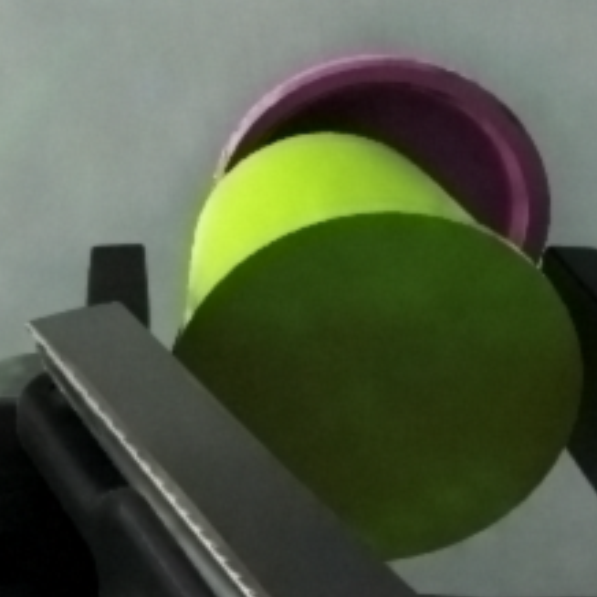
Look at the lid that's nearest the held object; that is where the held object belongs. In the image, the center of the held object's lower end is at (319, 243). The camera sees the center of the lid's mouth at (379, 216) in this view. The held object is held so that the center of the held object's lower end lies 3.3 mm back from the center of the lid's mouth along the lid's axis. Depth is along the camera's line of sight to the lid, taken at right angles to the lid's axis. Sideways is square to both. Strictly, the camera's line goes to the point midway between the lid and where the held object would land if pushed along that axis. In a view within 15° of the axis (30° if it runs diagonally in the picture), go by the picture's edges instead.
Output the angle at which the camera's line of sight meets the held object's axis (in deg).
23.6°

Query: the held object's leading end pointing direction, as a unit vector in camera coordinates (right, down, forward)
[0.00, -0.28, 0.96]

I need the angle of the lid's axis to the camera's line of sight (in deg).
16.4°

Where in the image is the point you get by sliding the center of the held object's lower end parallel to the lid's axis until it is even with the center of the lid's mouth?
(317, 237)

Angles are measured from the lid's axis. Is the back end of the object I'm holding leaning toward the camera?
No.

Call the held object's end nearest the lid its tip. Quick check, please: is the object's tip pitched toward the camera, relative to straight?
Yes

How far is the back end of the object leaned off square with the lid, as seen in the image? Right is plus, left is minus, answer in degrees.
2.0°
